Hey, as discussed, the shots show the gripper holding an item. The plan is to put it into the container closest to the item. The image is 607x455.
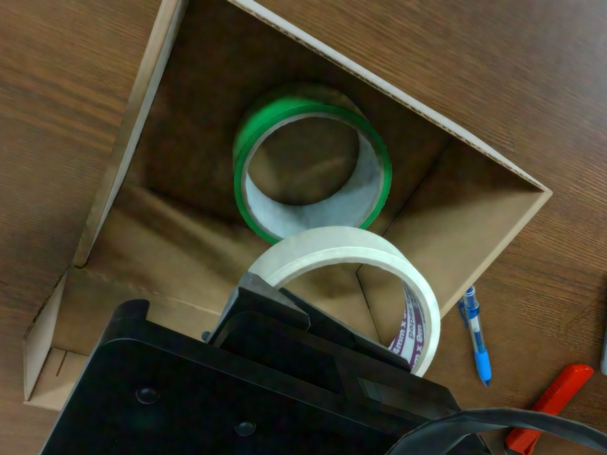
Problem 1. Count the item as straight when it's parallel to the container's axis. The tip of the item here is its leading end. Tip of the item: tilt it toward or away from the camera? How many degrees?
Toward, 8.9°
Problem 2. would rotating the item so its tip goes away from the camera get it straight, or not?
no
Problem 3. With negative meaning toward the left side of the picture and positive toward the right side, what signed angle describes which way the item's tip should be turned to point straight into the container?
+4.2°
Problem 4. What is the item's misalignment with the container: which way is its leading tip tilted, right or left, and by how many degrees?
Left, 4.2 degrees
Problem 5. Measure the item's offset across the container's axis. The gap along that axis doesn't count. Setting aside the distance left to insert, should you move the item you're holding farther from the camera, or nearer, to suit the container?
Nearer
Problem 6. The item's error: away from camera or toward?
Away from the camera.
